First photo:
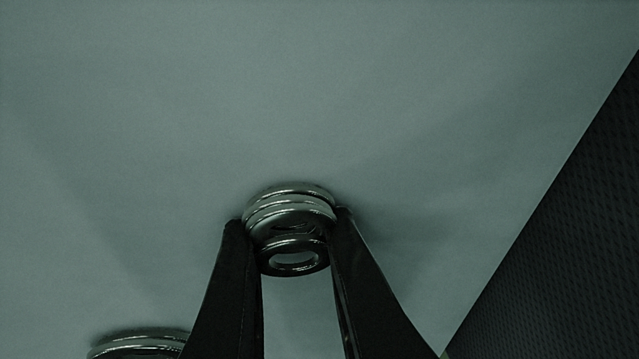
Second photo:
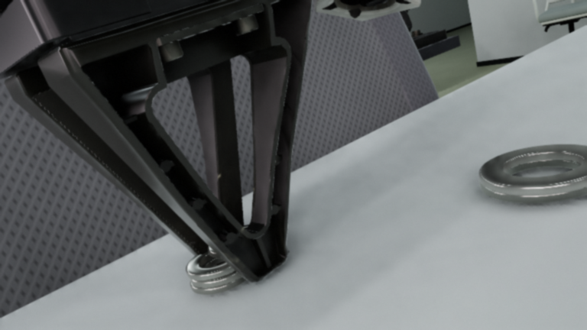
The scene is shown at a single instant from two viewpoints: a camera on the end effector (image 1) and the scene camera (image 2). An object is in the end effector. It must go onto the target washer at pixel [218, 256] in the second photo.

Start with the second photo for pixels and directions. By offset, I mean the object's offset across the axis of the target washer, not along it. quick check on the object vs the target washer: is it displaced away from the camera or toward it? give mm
away from the camera, 3.2 mm
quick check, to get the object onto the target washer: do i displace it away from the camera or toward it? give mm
toward the camera, 3.2 mm
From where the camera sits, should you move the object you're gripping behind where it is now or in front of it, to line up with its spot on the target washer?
In front
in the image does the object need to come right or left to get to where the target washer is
left
